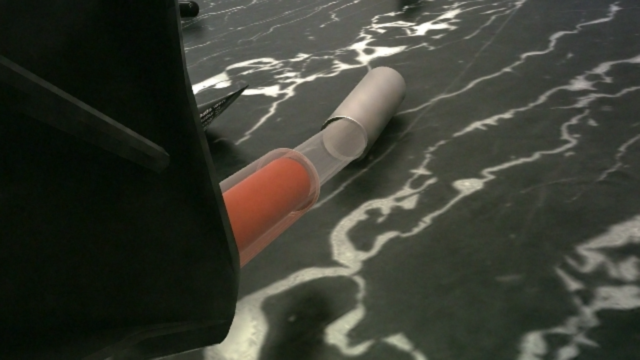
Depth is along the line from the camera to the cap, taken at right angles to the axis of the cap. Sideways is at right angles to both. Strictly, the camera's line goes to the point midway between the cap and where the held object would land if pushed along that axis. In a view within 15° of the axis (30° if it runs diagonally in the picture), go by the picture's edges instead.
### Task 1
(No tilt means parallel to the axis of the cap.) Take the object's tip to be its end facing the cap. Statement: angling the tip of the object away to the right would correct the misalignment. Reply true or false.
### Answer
false

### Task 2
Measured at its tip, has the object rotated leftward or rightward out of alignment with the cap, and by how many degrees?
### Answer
Rightward, 7°

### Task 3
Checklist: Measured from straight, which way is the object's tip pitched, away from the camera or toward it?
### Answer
The tip is pitched 7° away from the camera.

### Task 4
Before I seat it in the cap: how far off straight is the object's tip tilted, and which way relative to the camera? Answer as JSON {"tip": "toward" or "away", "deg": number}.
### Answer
{"tip": "away", "deg": 7}

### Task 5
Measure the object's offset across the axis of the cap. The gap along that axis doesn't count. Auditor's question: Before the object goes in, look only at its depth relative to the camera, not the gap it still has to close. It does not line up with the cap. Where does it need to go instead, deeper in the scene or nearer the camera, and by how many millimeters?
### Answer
Deeper in the scene, 3.8 mm
